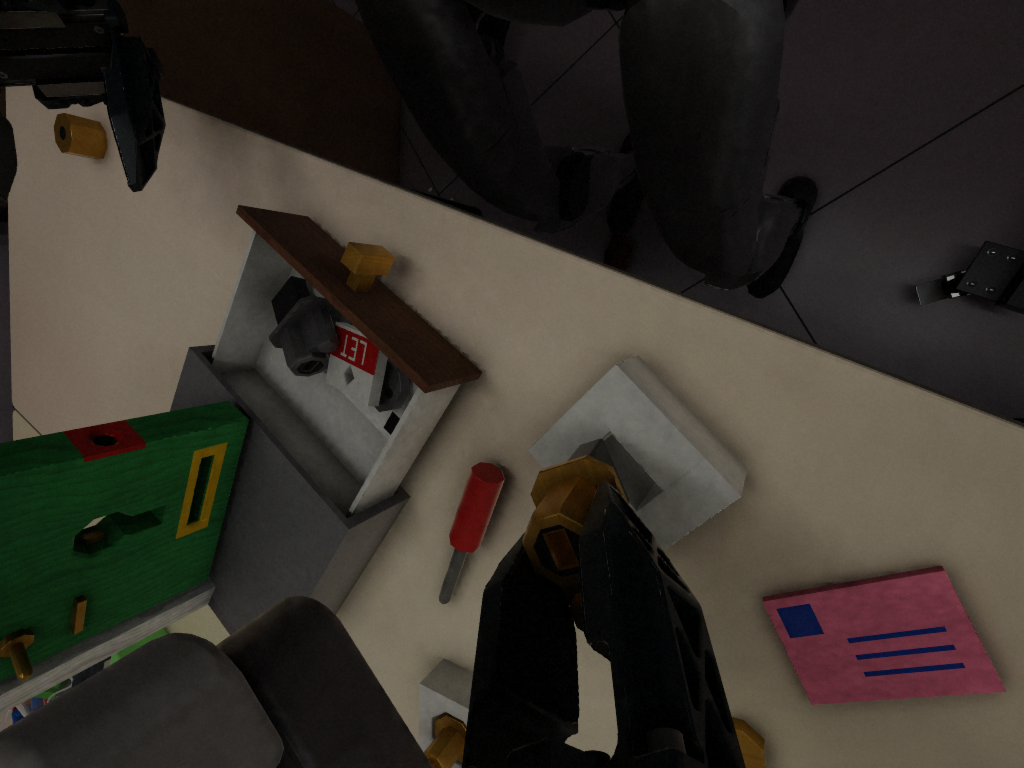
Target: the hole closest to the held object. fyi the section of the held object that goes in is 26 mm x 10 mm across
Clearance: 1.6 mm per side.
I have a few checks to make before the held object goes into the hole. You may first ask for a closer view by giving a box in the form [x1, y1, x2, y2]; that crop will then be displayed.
[460, 330, 720, 590]
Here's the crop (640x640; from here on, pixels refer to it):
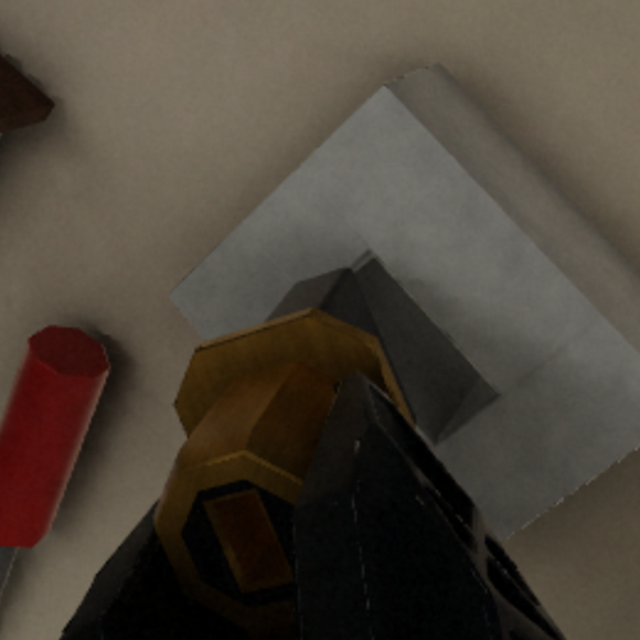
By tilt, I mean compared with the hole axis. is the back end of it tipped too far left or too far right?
right
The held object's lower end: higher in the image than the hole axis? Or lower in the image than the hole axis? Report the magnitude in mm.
4.9 mm higher
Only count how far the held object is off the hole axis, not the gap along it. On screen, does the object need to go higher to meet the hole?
No
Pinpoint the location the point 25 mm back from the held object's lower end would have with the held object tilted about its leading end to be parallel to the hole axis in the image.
(295, 410)
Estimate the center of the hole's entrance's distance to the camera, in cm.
20.8 cm
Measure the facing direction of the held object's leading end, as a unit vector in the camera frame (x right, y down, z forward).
[0.37, -0.20, 0.91]
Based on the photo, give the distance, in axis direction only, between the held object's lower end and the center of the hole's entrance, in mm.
18.9
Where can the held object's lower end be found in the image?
(355, 352)
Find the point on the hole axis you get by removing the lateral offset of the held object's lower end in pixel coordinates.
(366, 385)
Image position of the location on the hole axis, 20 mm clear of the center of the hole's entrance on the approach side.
(364, 387)
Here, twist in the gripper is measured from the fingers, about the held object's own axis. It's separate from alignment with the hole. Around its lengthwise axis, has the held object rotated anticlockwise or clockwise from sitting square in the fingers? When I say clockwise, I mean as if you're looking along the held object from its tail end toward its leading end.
clockwise
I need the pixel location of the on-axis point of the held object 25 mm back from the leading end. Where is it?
(316, 421)
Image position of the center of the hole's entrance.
(402, 347)
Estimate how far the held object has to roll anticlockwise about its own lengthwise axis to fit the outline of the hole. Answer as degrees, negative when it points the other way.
22
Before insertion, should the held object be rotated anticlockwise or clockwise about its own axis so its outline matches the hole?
anticlockwise
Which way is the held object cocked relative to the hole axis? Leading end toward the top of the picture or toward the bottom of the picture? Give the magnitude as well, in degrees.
2° up
